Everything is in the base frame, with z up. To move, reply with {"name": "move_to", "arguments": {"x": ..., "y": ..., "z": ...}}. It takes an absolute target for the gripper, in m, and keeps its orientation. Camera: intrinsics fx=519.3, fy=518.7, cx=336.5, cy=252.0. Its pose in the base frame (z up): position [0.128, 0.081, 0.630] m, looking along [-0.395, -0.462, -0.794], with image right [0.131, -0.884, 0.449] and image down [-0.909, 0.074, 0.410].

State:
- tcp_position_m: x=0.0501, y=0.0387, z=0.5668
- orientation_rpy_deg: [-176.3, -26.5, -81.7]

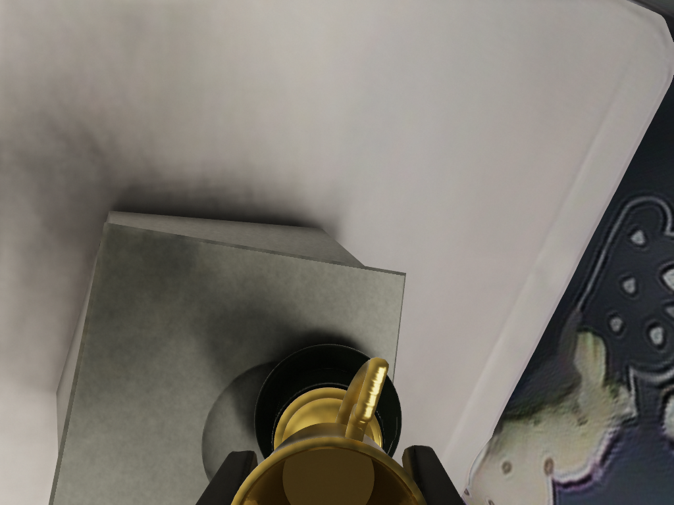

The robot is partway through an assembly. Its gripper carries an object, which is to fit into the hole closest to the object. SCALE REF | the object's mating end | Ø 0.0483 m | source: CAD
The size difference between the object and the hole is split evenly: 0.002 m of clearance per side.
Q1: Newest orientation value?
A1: [-176.3, -26.5, -81.7]
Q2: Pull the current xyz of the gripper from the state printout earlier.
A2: x=0.0501, y=0.0387, z=0.5668
